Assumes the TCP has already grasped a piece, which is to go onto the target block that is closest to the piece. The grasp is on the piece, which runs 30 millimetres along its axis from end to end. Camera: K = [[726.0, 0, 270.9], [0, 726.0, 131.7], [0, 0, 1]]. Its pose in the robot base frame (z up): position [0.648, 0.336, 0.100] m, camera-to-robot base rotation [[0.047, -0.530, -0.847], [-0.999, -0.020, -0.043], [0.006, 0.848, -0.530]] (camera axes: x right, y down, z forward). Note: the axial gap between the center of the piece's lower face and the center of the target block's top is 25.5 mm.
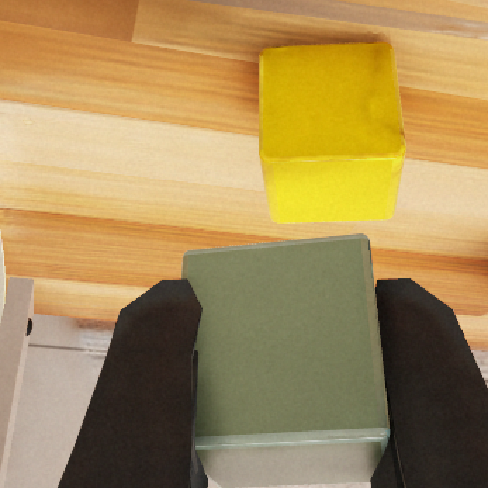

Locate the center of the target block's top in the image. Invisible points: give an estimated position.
(332, 194)
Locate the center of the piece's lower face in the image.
(286, 277)
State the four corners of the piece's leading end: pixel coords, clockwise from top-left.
(181, 244), (368, 229), (376, 304), (220, 315)
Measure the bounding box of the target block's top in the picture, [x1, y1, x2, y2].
[261, 156, 405, 225]
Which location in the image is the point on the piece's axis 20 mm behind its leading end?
(289, 396)
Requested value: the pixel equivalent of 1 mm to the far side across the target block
2.2
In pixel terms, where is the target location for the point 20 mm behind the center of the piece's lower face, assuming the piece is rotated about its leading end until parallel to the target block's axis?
(289, 398)
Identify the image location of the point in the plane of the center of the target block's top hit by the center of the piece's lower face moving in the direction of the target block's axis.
(284, 149)
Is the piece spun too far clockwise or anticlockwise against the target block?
anticlockwise
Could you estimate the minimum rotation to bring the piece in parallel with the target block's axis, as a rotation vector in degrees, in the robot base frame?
[0, -4, 0]
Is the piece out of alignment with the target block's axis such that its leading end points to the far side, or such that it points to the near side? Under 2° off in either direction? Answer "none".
far side
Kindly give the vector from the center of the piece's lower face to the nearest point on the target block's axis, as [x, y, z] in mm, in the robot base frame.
[-18.2, -11.4, 0.0]
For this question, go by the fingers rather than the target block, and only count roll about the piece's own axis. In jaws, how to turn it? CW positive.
+9°
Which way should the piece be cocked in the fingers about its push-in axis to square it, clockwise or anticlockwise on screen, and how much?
clockwise, 9°
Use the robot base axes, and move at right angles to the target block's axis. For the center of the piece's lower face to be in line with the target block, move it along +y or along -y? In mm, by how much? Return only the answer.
11 mm -y
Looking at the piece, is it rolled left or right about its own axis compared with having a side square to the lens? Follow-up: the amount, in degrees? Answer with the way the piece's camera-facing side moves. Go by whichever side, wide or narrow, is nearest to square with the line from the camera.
7° left
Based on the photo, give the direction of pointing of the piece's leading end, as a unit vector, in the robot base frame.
[-0.07, 0.00, -1.00]
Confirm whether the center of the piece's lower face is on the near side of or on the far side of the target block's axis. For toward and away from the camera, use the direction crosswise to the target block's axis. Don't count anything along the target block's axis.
near side
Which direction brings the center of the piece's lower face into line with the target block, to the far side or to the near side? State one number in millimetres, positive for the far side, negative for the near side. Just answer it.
19
